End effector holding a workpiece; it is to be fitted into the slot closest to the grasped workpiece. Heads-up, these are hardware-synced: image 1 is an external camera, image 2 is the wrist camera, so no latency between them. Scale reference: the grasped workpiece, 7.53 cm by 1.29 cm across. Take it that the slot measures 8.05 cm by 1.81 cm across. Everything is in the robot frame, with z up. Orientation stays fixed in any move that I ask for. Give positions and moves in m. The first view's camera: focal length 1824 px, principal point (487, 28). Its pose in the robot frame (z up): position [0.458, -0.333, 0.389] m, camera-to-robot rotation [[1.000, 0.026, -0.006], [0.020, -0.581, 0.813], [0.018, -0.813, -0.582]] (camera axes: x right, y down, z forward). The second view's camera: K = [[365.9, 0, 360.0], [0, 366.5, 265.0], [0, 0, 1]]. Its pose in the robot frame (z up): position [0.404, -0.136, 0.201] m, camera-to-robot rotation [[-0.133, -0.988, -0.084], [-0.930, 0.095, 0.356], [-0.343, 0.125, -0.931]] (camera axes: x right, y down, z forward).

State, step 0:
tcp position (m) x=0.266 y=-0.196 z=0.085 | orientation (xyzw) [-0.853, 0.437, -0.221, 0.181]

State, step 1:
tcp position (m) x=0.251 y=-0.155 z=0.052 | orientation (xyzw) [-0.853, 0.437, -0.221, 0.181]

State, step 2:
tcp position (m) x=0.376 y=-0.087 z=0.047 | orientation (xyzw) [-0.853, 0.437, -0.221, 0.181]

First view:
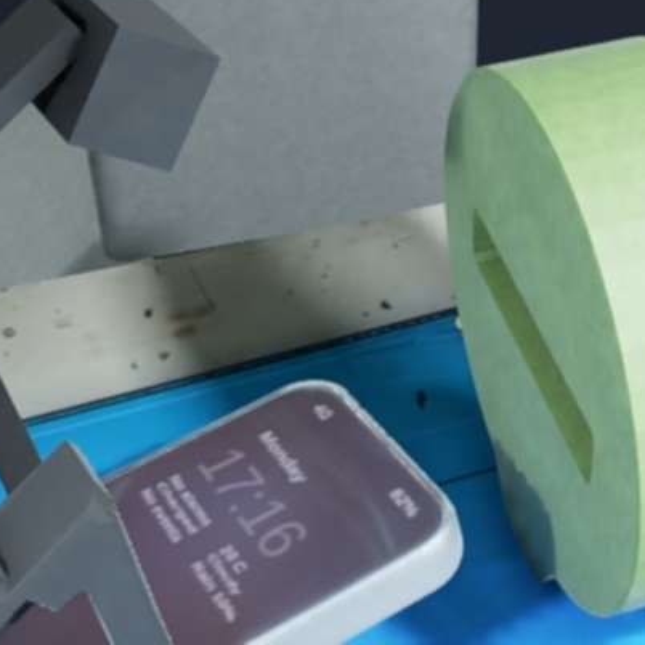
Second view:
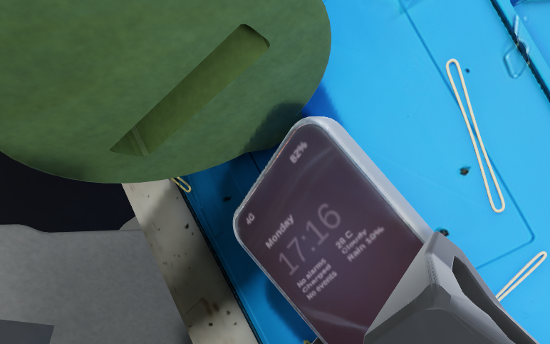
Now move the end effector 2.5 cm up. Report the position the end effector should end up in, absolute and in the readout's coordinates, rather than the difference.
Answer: x=0.376 y=-0.087 z=0.072
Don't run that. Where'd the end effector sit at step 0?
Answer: x=0.266 y=-0.196 z=0.085
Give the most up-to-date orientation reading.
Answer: [-0.853, 0.437, -0.221, 0.181]
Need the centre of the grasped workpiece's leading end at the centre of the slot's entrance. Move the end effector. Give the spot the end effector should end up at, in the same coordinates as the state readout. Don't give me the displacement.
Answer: x=0.405 y=-0.067 z=0.067
